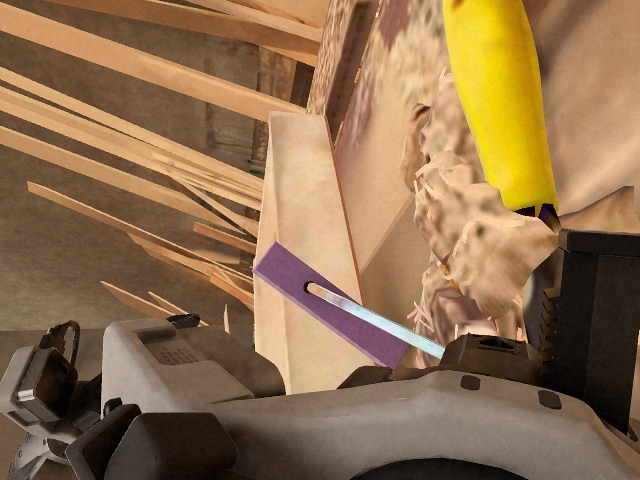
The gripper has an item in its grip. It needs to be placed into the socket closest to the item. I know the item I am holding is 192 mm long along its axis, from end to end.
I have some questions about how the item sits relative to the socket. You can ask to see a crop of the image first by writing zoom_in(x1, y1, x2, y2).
zoom_in(270, 230, 370, 330)
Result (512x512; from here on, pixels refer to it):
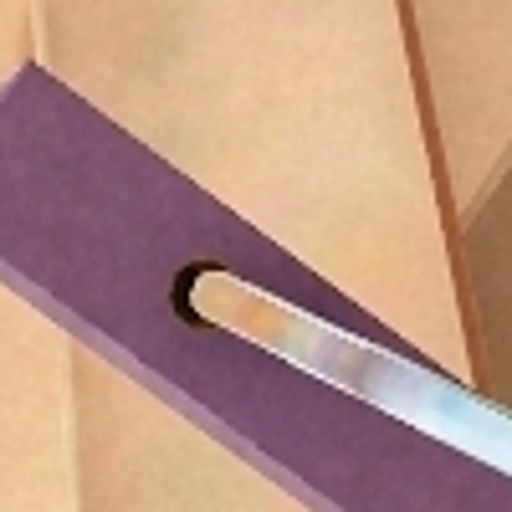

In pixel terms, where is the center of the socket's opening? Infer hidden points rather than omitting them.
[204, 294]

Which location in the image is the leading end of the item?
[208, 291]

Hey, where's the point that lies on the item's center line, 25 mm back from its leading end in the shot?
[286, 330]

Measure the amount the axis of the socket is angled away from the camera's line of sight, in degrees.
11.3

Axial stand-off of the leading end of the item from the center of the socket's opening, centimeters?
Can't tell exactly when looking along the axis: probably 0 to 1.9 cm. A side view would help.

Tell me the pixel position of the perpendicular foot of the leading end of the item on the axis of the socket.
[206, 294]

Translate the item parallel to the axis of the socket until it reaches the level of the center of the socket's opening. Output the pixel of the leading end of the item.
[207, 291]

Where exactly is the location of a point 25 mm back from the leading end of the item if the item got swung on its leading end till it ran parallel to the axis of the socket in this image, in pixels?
[248, 289]

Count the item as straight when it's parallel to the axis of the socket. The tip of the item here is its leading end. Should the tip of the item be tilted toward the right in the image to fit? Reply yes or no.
yes

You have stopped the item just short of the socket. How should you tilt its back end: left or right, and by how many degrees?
Left, 11.7°

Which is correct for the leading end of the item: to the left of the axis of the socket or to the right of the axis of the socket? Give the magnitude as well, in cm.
0.0 cm

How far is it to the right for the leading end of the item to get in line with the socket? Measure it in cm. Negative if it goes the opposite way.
0.0

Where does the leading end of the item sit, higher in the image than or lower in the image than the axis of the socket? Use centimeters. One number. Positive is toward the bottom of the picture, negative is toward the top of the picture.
0.0

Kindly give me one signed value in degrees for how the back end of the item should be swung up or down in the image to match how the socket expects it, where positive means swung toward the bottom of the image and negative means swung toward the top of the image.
-11.8°

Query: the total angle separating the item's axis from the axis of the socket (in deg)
16.7
